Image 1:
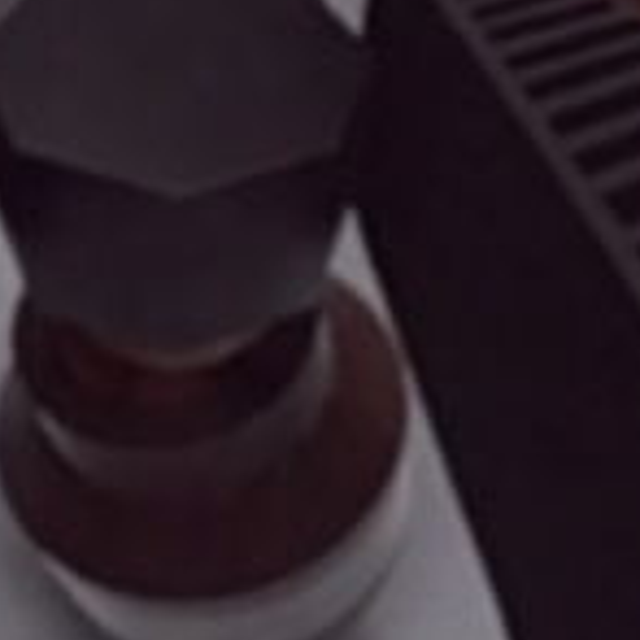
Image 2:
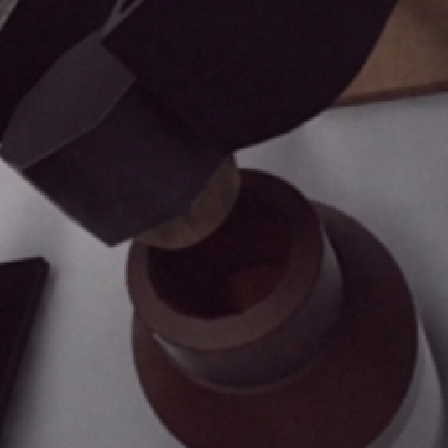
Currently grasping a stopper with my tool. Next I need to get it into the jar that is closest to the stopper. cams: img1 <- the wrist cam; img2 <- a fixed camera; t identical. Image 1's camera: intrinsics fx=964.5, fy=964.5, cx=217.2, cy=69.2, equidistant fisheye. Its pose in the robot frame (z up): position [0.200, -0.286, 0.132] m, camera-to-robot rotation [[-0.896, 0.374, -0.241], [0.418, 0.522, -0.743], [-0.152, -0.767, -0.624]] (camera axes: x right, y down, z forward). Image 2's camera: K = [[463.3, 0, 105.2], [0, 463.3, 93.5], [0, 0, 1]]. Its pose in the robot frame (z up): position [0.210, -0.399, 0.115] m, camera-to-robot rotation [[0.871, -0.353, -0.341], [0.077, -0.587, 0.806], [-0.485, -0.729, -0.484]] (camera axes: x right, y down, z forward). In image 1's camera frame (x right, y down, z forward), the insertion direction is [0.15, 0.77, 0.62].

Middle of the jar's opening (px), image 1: [161, 309]
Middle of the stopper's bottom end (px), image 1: [172, 290]
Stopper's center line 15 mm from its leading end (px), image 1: [172, 180]
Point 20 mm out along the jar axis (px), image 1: [119, 180]
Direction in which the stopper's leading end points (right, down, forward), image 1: [-0.03, 0.80, 0.60]
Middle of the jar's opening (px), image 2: [214, 245]
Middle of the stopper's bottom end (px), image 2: [189, 198]
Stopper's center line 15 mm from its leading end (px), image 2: [135, 142]
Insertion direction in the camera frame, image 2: [0.48, 0.73, 0.48]
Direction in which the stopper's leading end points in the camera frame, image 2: [0.63, 0.68, 0.38]
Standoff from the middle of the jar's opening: 7.5 mm
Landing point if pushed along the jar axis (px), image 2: [206, 225]
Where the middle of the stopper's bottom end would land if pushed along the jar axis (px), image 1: [186, 334]
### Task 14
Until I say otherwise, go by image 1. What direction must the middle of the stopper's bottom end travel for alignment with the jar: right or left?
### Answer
Left
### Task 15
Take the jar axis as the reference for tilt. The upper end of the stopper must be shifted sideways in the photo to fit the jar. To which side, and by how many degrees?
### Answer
Left, 11°
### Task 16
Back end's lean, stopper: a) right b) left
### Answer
a
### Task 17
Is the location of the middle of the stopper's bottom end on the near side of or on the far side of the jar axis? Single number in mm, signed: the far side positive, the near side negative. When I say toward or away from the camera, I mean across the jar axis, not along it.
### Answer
-4.2
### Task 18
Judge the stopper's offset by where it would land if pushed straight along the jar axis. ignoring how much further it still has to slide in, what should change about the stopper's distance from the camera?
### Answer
make it farther
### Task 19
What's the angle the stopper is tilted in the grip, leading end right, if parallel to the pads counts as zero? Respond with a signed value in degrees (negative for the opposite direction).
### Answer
0
